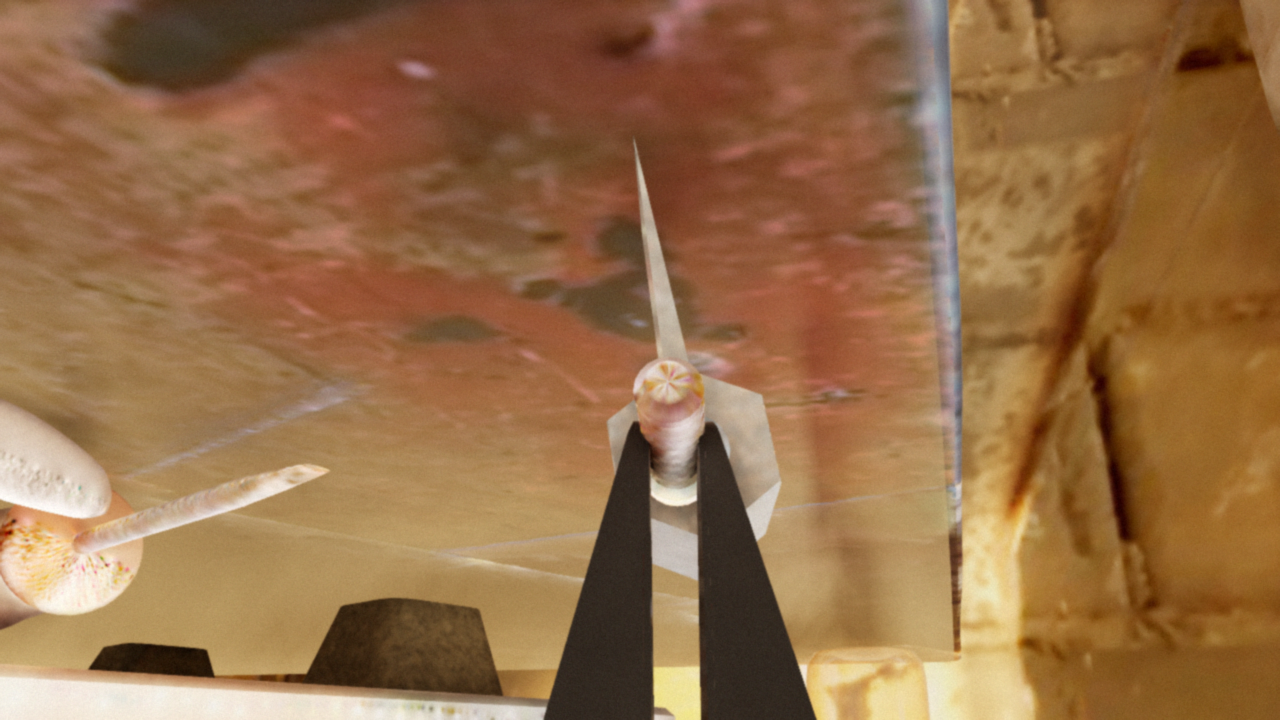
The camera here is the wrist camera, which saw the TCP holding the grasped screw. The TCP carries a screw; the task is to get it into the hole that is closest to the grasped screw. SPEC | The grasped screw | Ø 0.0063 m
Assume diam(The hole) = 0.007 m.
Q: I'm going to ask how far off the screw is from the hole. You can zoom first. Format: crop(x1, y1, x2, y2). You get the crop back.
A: crop(510, 300, 810, 600)
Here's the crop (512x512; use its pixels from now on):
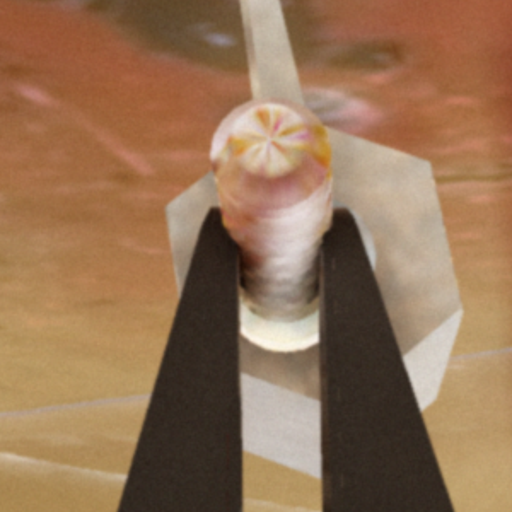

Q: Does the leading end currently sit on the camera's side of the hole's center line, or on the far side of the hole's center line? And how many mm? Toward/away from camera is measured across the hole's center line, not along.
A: 3.1 mm to the camera's side

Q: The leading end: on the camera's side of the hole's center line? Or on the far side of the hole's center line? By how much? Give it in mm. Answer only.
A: 3.1 mm to the camera's side

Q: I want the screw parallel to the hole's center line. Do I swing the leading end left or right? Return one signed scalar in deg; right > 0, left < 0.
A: -0.9

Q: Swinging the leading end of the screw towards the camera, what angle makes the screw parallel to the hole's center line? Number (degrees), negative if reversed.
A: -0.7

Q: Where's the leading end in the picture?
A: [285, 299]

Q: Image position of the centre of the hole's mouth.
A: [311, 255]

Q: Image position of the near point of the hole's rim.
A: [313, 318]

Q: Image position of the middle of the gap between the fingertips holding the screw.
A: [280, 199]

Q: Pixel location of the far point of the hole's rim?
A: [310, 194]

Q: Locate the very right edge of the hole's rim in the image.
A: [376, 254]

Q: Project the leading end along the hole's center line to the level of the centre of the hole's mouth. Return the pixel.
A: [286, 310]

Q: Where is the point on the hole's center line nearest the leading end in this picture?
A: [311, 243]
